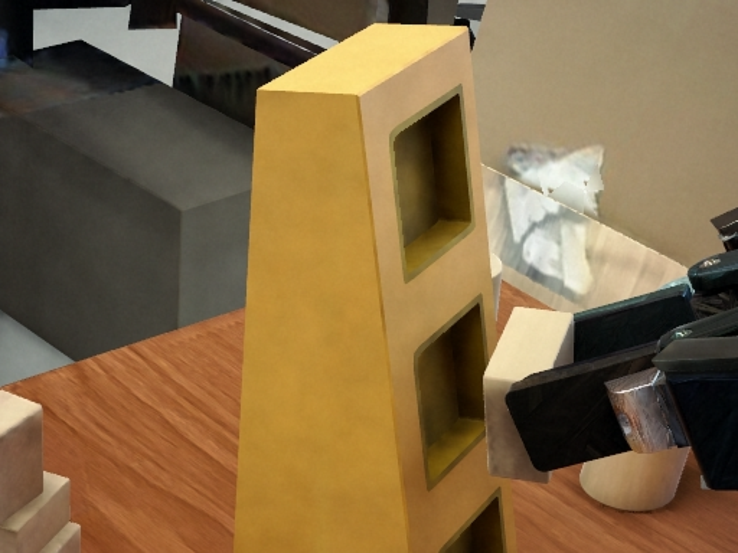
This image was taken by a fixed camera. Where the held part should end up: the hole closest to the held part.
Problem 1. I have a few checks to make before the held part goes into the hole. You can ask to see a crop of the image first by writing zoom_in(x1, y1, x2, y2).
zoom_in(270, 173, 650, 553)
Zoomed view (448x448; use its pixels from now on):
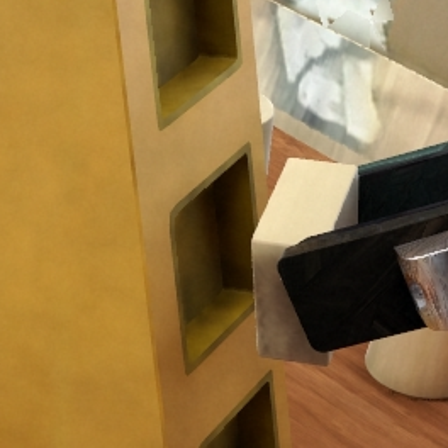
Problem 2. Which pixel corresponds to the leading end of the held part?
(272,256)
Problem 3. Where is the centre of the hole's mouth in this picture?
(218,257)
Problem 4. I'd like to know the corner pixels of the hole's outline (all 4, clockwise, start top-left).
(172,216), (246,151), (260,295), (189,366)
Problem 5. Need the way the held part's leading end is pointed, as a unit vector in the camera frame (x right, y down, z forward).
[-0.95, -0.10, 0.30]
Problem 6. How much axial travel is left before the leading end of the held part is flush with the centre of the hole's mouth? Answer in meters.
0.0132 m
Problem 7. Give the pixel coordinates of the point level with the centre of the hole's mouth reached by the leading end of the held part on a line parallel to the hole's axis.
(213,249)
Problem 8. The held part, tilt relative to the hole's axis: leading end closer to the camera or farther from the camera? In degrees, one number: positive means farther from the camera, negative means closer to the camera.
-12
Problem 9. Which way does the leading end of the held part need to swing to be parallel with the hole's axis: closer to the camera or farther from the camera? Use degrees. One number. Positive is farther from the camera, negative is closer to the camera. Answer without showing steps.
12
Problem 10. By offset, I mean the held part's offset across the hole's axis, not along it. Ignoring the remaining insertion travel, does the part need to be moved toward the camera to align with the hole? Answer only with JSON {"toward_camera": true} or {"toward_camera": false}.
{"toward_camera": false}
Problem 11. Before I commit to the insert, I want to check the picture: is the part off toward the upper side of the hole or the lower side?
It's off toward the upper side in the picture.
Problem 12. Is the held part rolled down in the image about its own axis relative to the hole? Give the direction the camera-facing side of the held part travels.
yes
